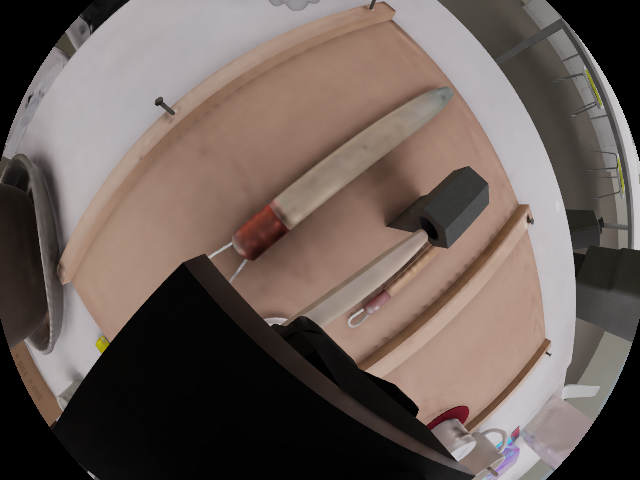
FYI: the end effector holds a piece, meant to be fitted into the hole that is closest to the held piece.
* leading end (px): (425, 233)
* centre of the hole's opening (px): (429, 228)
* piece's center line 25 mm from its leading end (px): (388, 263)
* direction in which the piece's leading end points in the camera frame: [0.79, -0.61, -0.09]
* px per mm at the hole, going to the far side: 0.8
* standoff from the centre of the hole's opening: 3 mm
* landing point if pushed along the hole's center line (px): (429, 229)

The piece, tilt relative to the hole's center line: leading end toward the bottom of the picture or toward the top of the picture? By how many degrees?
down, 3°

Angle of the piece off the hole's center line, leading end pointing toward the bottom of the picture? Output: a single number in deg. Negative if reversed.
3

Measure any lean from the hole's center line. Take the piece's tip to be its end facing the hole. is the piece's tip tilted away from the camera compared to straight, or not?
no

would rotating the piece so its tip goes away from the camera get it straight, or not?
yes
